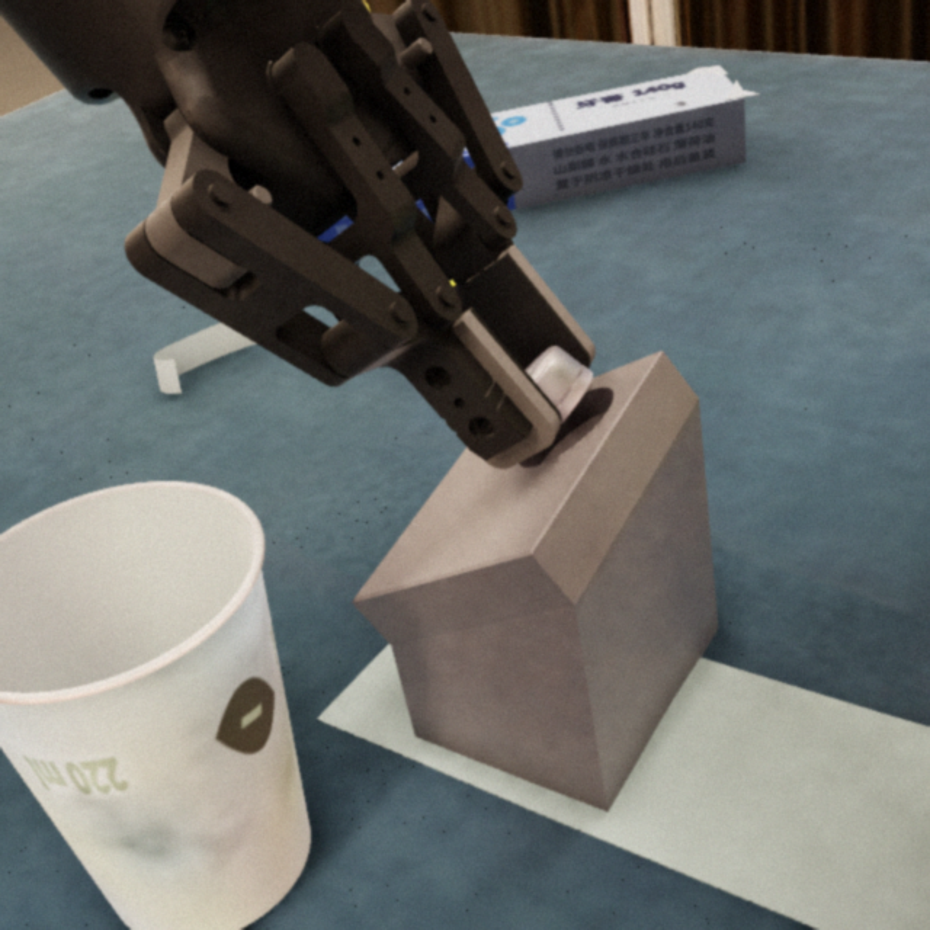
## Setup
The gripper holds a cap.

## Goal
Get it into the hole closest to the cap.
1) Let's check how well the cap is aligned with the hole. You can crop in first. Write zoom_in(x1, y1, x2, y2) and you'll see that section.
zoom_in(490, 320, 700, 530)
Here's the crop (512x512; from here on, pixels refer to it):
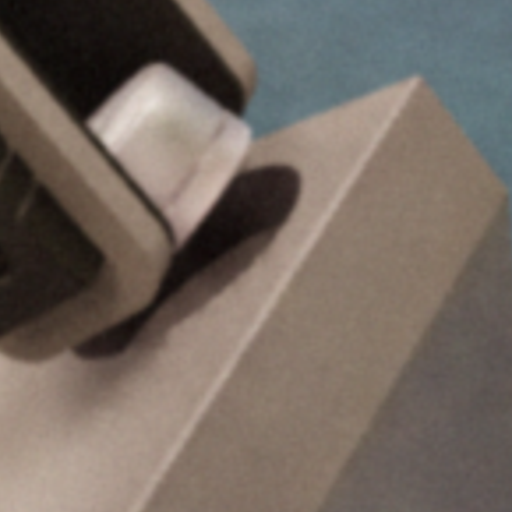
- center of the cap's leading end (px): (164, 231)
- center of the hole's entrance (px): (183, 260)
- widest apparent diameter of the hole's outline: 289 px
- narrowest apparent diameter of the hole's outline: 92 px
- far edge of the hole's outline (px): (155, 226)
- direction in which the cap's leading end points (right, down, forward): [0.76, 0.63, 0.14]
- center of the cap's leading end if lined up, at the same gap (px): (160, 232)
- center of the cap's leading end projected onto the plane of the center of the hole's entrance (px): (186, 259)
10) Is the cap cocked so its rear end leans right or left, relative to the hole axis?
left
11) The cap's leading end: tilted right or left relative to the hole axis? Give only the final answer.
right
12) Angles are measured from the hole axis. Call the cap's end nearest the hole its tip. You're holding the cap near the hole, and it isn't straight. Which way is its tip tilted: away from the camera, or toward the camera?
toward
